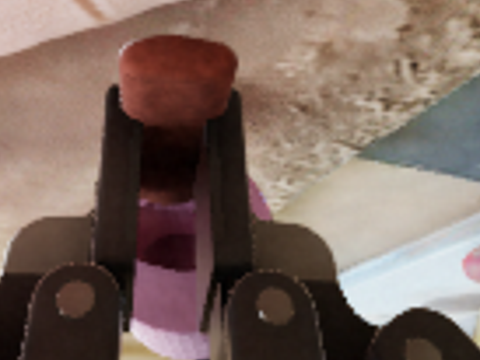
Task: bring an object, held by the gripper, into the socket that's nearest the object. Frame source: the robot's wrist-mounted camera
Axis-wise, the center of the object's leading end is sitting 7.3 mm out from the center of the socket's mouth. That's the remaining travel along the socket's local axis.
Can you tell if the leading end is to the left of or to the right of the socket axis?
left

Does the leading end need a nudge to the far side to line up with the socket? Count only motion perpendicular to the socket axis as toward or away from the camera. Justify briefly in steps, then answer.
Leading end at [165, 181], socket at [182, 233]
Gap along the axis ≈ 7.3 mm
Pushed straight in, it lands at [168, 194]
Its miss has a component of 41.1 px to the far side
Scale that way ≈ 4.56 px/mm
Offset = 41.1 / 4.56 = 9.0 mm
Answer: no

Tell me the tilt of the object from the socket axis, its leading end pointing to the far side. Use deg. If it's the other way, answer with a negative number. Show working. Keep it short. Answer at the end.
Leading end at [165, 181]
30 mm back along its center line: [174, 93]
If it were straight, that would be at [150, 113]
The difference has a component of 15.5 px to the far side
At about 5.02 px/mm, that's 15.5 / 5.02 = 3.1 mm
Its back end leans asin(3.1 / 30) = 6° that way, so its leading end points to the near side
Answer: -6

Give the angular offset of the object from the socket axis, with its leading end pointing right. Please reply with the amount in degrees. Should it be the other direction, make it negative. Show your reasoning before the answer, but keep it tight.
Leading end at [165, 181]
30 mm back along its center line: [174, 93]
If it were straight, that would be at [150, 113]
The difference has a component of 28.7 px right
At about 5.75 px/mm, that's 28.7 / 5.75 = 5.0 mm
Its back end leans asin(5.0 / 30) = 10° that way, so its leading end points left
Answer: -10

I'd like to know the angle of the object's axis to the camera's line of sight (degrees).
30

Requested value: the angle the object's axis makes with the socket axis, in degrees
11
